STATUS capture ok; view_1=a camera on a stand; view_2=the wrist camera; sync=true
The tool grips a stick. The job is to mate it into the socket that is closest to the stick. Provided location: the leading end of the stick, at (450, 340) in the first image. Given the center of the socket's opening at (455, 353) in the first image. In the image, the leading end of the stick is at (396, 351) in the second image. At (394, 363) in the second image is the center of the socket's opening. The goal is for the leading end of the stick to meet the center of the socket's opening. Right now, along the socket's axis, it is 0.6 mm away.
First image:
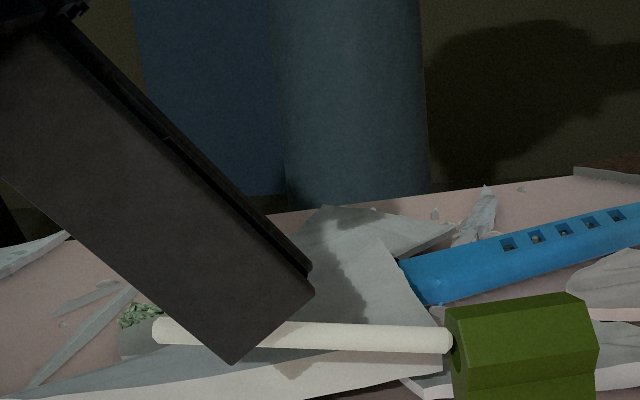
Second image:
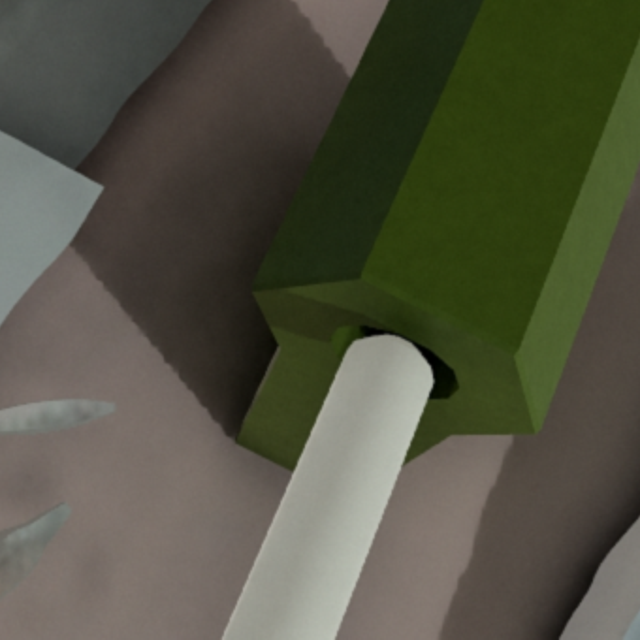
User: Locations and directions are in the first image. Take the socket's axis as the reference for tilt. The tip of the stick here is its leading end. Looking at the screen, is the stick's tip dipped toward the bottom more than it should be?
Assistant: Yes
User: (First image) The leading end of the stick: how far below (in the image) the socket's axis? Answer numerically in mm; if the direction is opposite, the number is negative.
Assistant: -3.5
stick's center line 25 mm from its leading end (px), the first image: (359, 337)
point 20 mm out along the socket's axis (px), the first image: (382, 364)
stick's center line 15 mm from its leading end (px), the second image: (329, 513)
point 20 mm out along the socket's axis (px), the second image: (295, 595)
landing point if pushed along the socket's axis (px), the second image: (398, 345)
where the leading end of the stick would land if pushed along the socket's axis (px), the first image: (453, 340)
